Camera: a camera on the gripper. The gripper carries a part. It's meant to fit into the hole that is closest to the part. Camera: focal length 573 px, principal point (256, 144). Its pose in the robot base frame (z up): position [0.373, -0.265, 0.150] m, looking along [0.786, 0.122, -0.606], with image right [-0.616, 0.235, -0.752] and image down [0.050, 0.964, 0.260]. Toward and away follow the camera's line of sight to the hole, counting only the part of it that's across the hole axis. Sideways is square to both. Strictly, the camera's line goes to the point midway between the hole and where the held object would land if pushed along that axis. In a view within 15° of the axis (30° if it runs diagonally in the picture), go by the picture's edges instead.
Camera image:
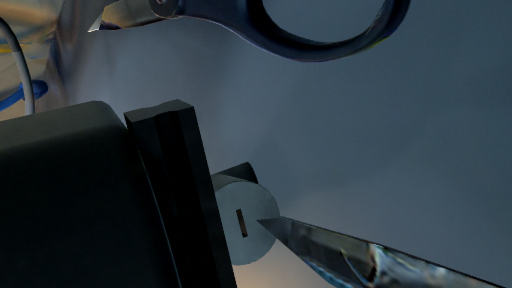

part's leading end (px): (257, 219)
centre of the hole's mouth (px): (241, 223)
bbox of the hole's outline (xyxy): [235, 208, 248, 238]
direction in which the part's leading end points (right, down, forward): [-0.50, -0.10, 0.86]
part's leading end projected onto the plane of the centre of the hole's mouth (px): (252, 217)
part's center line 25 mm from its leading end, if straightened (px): (284, 231)

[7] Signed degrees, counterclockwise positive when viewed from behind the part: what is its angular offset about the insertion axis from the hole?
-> -13.5

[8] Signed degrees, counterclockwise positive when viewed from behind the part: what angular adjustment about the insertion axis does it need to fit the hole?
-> +13.5

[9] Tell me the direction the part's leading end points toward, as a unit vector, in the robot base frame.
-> [0.98, -0.10, -0.17]

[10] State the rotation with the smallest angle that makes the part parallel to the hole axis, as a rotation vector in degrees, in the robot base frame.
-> [2, 7, 6]

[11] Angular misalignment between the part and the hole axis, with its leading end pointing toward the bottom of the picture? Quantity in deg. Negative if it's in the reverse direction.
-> -0.1

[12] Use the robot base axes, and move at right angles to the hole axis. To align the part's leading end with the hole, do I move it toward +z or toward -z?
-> +z

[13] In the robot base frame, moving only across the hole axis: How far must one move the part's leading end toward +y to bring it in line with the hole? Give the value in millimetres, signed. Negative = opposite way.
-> 1

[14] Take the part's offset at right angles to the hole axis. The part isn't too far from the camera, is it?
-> Yes, it is.

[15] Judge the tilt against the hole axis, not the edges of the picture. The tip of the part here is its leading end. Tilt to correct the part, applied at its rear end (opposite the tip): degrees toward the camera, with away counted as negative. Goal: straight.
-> 9.2°

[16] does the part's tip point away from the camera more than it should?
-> no

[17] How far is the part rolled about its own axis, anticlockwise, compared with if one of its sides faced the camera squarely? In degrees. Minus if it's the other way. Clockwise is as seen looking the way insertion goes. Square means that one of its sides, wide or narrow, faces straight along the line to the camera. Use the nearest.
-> 26.2

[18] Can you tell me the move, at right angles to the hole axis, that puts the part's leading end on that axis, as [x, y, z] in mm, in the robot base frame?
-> [1.4, 0.6, 4.5]
